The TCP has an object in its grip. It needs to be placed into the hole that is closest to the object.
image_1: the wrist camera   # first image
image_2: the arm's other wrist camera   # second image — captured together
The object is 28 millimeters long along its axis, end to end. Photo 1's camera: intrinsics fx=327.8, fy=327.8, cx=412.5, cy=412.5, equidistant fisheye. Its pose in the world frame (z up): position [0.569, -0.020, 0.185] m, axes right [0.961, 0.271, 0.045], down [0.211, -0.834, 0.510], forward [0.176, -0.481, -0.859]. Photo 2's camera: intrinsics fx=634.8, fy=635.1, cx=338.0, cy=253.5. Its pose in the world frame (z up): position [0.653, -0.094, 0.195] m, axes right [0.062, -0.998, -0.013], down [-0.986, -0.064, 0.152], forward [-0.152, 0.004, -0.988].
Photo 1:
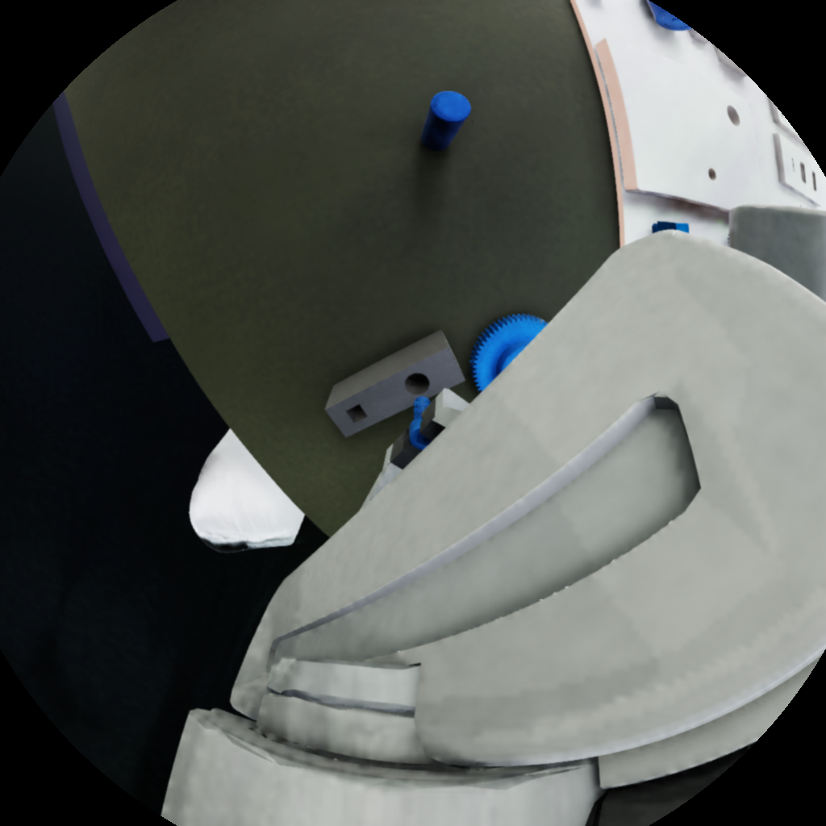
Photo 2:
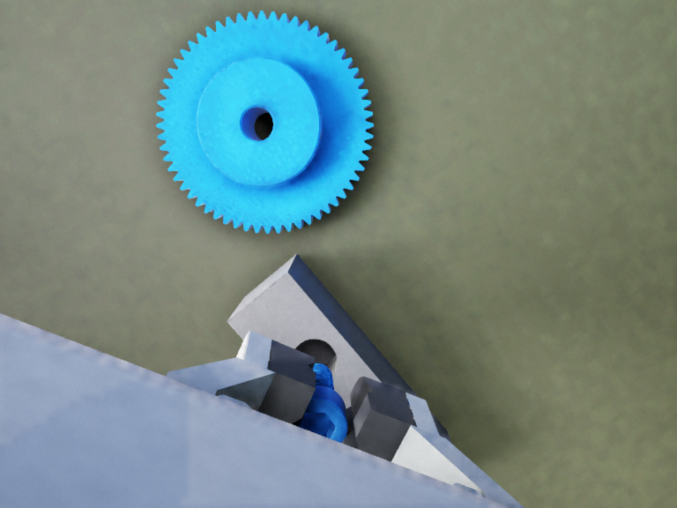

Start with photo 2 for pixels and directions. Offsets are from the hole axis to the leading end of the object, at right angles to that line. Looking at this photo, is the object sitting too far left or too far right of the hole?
It's sitting too far right.
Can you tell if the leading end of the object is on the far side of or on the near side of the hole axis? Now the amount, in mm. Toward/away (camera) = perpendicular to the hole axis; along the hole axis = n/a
2.1 mm to the near side
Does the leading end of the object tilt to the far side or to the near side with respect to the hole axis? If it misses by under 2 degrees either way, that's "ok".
ok
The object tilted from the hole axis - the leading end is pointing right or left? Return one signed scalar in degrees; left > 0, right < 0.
3
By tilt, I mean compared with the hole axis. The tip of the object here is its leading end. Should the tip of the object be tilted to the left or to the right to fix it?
The tip should be tilted to the right.
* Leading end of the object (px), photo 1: (422, 403)
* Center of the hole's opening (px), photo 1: (417, 384)
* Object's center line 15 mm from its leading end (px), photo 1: (423, 421)
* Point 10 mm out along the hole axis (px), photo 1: (418, 392)
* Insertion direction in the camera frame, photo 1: [-0.05, -0.51, 0.86]
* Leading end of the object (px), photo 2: (316, 378)
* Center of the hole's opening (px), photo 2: (314, 362)
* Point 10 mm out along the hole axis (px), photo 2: (312, 375)
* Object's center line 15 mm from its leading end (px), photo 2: (316, 402)
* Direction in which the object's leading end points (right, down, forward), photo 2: [-0.04, -0.17, 0.98]
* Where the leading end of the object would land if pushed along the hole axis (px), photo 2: (319, 355)
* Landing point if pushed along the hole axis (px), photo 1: (420, 387)
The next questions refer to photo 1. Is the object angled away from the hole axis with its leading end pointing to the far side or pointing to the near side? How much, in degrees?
3 degrees to the near side
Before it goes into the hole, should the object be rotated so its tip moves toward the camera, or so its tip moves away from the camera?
It should be rotated so its tip moves away from the camera.
